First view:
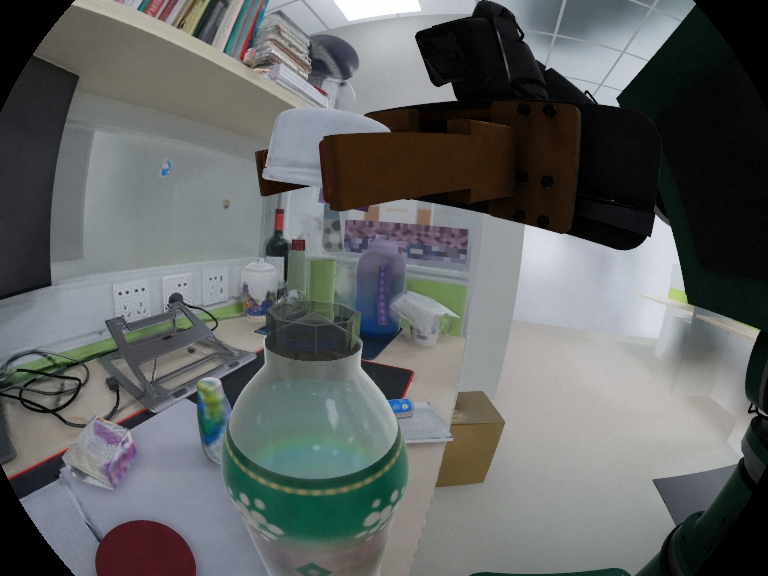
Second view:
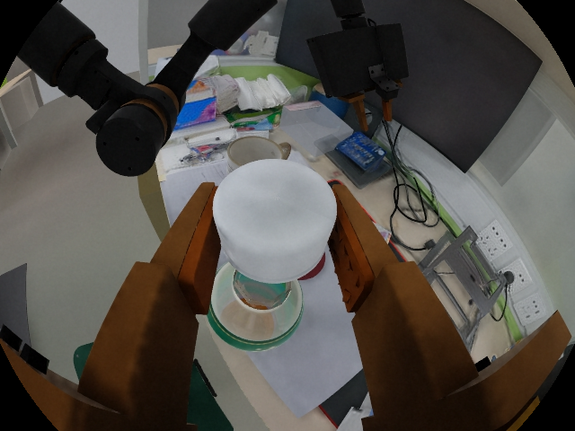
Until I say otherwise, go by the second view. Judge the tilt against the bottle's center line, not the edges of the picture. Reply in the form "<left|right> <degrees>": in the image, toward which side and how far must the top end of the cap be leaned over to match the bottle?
right 8
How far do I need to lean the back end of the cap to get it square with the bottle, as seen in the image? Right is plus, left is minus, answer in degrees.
8°
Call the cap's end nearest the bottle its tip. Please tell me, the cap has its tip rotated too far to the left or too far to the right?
Too far to the right.
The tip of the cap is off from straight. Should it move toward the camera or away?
toward
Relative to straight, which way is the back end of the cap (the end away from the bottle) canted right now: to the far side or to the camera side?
Camera side
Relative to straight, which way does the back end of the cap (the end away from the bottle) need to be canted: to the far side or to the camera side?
Far side
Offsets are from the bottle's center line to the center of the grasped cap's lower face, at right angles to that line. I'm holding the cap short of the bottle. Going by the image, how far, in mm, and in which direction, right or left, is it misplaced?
1.8 mm, left
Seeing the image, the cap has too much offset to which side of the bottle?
The left
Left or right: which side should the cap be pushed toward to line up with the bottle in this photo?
right
